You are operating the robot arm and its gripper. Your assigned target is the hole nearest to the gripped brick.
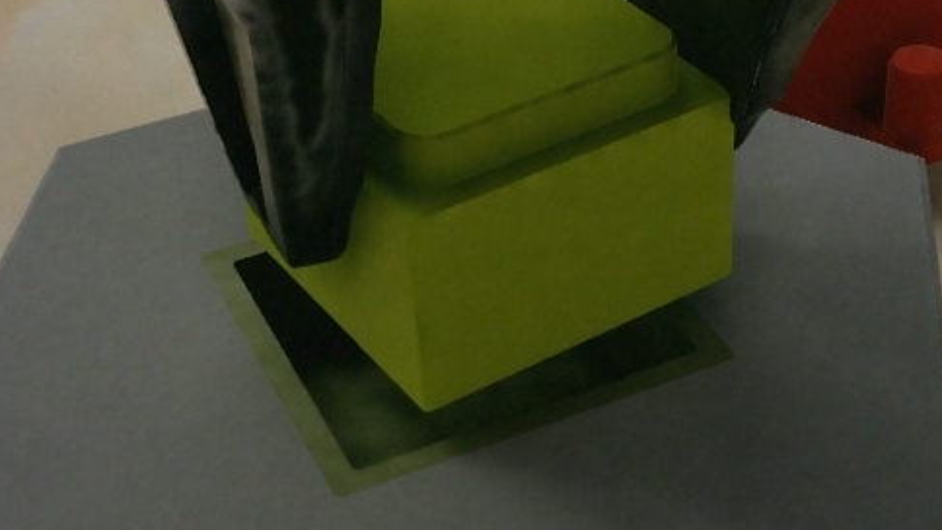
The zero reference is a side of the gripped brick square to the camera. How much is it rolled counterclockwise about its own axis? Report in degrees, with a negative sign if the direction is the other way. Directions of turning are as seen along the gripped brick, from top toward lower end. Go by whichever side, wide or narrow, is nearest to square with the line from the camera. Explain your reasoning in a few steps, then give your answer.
Across its lower end, its midline runs from (331, 319) to (629, 195)
Square to the camera, that would run from (309, 268) to (661, 241)
So it's rolled about 30° counterclockwise
Answer: +30
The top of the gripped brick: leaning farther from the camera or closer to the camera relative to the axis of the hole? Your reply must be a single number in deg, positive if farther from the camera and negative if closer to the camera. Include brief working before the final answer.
If it were straight, the gripped brick would be seen about 53° from end-on
It's seen about 54° from end-on
Its top leans 54 - 53 = 1° farther from the camera, so its lower end points closer to the camera
Answer: +1
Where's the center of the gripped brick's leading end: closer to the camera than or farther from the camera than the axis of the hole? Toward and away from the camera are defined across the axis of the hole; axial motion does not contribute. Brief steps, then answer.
Lower end at (487, 254), hole at (458, 304)
Gap along the axis ≈ 4.5 mm
Pushed straight in, it lands at (490, 293)
Its miss has a component of 8.2 px farther from the camera
Scale that way ≈ 6.72 px/mm
Offset = 8.2 / 6.72 = 1.2 mm
Answer: Farther
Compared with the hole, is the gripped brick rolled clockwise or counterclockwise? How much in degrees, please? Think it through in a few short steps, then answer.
Across its lower end, its midline runs from (331, 319) to (629, 195)
Matched to the hole, that would run from (320, 306) to (642, 207)
So it's rolled about 8° counterclockwise
Answer: 8 degrees counterclockwise
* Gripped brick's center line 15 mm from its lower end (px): (476, 113)
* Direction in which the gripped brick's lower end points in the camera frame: [0.00, 0.80, 0.60]
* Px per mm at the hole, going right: 11.0
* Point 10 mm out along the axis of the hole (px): (449, 215)
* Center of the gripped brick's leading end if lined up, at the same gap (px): (454, 265)
